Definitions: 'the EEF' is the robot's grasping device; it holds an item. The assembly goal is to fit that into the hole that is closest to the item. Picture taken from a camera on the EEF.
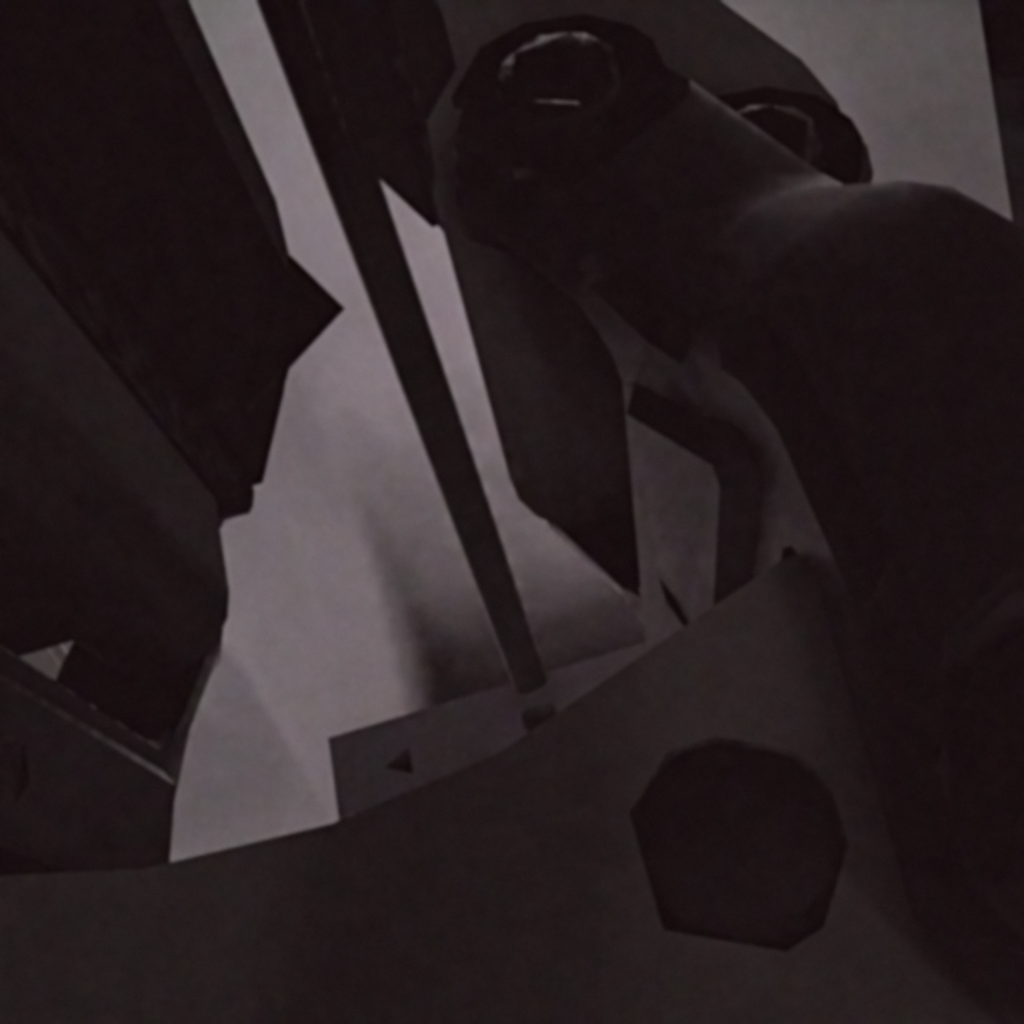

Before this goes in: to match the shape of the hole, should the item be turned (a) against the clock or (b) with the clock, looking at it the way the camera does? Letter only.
b
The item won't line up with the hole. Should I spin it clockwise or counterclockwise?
Spin it 6° clockwise.
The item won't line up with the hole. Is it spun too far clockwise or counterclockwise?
It's spun 6° too far counterclockwise.
